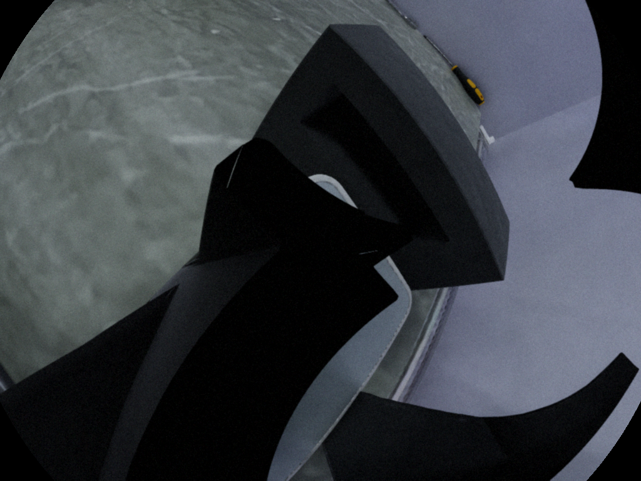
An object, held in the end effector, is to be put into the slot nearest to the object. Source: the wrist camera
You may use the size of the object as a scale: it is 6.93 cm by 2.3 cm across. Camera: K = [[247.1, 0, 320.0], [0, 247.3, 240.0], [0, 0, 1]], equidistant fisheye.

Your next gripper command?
Swing the object's rear end 7.3 degrees towards the camera, pivoting on its leading end. Turn it 10.5 degrees counterclockwise, as seen from its rear end. Shift the object 10.3 mm left and 17.4 mm towards the camera. Then guide it straight in.
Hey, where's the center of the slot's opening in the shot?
(375, 177)
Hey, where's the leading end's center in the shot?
(359, 242)
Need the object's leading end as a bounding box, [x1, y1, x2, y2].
[296, 173, 414, 293]
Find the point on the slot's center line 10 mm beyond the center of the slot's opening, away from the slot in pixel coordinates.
(363, 191)
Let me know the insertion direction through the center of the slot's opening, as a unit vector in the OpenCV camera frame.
[0.56, -0.65, 0.51]
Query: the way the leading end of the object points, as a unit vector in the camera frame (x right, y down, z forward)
[0.58, -0.71, 0.40]
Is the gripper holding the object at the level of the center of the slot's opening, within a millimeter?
no
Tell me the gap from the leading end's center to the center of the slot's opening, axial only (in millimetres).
15.4 mm
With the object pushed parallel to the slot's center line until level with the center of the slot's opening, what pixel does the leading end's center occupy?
(377, 218)
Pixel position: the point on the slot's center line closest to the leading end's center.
(355, 200)
